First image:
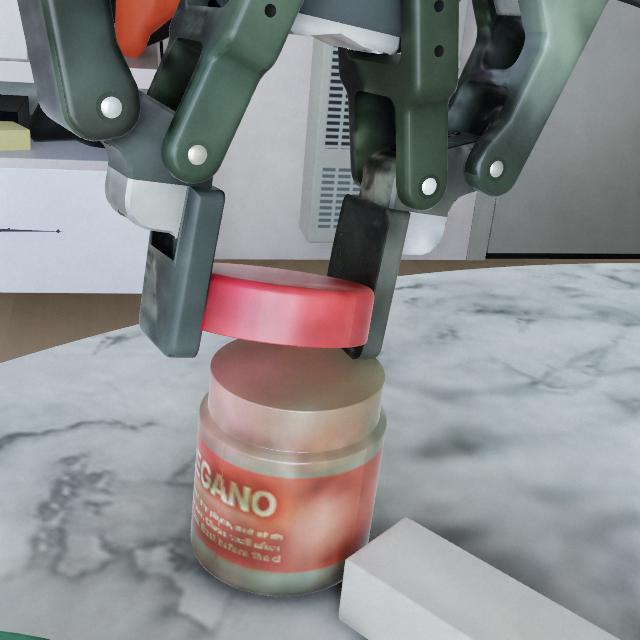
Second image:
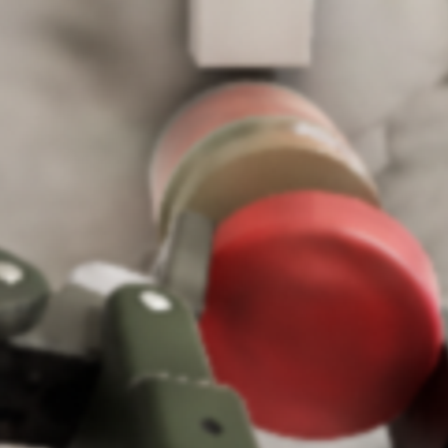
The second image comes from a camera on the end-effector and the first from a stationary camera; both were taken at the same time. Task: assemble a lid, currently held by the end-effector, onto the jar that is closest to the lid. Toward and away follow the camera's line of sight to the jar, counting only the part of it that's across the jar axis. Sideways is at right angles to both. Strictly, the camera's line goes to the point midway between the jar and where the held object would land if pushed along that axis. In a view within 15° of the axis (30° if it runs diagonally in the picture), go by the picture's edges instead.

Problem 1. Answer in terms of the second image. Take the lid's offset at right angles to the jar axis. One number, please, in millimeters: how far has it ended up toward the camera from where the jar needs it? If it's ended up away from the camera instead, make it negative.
-7 mm
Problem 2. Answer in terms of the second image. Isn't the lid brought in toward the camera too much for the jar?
No
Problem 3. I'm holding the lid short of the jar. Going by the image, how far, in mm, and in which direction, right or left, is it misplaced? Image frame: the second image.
1 mm, right
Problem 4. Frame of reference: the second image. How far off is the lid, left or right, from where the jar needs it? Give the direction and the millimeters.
1 mm right
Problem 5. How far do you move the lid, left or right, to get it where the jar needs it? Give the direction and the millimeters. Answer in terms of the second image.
1 mm left
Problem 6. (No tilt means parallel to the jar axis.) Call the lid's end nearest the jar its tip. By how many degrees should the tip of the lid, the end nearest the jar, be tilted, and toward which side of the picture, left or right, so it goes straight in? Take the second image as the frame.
16.6° to the left
